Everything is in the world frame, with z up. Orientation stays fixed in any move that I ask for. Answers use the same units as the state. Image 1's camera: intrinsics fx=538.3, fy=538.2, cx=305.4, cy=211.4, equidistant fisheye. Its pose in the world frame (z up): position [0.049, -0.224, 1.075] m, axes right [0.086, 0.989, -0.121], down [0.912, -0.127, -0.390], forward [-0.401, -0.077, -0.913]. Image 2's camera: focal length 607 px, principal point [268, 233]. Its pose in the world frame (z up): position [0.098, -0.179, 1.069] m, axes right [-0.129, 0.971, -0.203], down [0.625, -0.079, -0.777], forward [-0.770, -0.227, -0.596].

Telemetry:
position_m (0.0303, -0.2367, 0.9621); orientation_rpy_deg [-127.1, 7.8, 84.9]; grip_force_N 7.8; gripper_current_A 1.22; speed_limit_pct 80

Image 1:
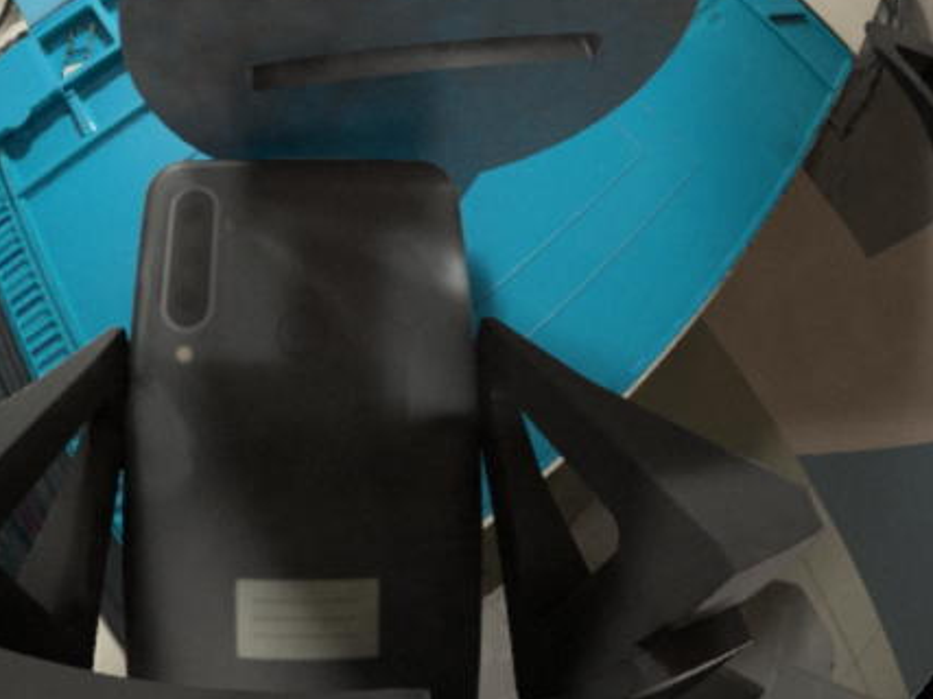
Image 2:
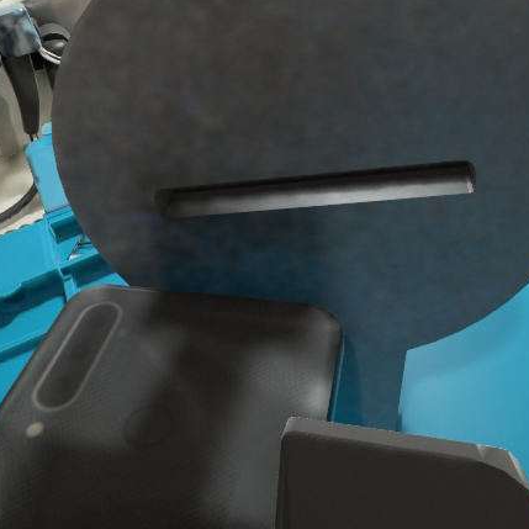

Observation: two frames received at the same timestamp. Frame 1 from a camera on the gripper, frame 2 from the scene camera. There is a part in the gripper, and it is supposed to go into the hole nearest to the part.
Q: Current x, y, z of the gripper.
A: (0.0303, -0.2367, 0.9621)
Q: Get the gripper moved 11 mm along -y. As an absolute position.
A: (0.0303, -0.2477, 0.9621)
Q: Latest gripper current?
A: 1.22 A
